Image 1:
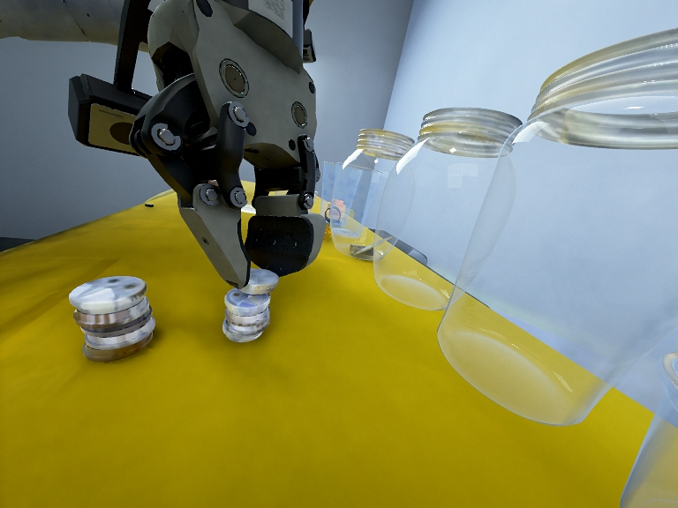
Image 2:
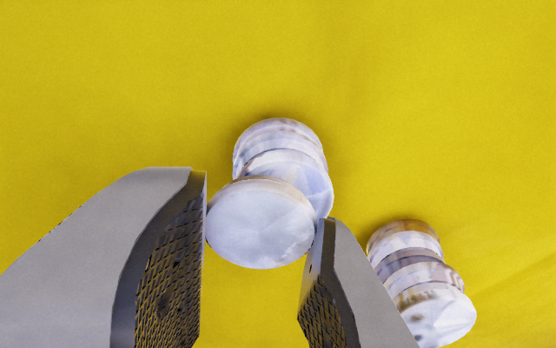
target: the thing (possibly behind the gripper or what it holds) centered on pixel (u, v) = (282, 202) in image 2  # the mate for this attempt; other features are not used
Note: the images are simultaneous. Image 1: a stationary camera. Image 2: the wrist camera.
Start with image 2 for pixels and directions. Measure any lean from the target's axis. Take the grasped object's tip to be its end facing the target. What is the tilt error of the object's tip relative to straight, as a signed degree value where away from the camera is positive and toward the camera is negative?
-2.2°

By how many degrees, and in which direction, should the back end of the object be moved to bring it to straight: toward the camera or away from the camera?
2.2°, toward the camera

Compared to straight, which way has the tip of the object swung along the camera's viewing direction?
Toward the camera

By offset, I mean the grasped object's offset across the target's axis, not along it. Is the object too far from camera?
No

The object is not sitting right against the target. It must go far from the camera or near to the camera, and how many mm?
Far from the camera, by 0.9 mm.

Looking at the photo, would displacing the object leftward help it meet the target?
No

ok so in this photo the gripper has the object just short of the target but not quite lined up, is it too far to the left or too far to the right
too far to the left

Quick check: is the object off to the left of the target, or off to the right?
It's off to the left.

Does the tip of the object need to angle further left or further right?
Further left

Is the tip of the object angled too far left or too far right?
Too far right

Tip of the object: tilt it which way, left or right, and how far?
2.6° to the left
